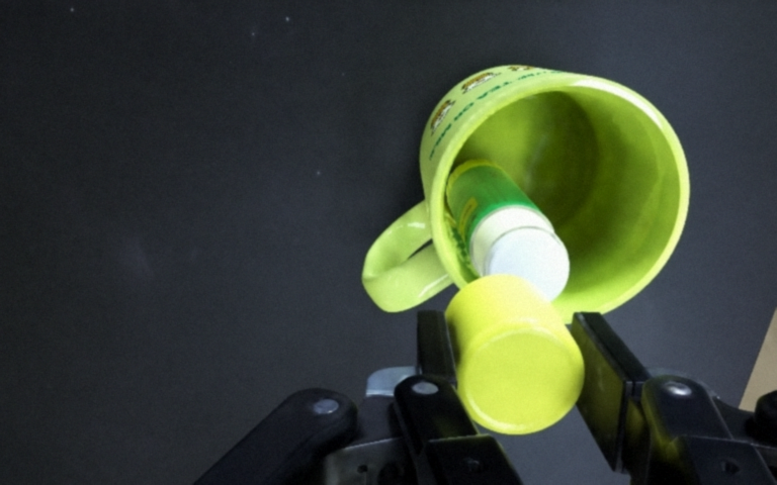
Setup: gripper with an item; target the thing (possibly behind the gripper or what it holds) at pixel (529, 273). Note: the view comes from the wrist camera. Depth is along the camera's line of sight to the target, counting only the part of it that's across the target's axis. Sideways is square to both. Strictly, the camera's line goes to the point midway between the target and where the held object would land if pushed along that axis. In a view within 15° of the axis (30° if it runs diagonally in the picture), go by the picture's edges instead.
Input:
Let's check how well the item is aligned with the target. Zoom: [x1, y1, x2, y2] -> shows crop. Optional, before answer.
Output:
[350, 160, 610, 420]
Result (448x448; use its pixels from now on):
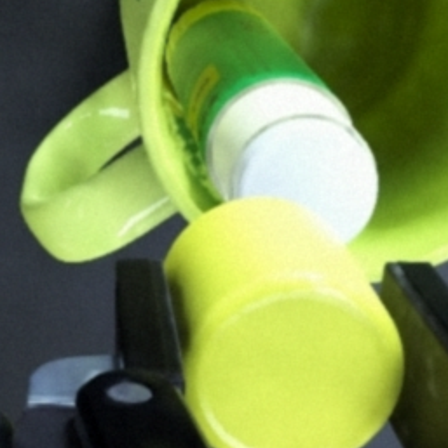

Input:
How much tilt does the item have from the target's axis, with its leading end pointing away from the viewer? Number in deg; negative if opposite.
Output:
1
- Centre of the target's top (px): [308, 195]
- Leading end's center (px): [255, 287]
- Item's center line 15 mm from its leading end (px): [273, 330]
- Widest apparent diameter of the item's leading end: 195 px
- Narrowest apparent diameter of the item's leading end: 175 px
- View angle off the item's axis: 26°
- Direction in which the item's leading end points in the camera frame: [-0.01, -0.29, 0.96]
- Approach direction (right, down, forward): [-0.01, -0.31, 0.95]
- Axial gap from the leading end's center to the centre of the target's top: 22.8 mm
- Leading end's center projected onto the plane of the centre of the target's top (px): [234, 232]
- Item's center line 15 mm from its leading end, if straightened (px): [273, 332]
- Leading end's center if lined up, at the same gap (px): [339, 246]
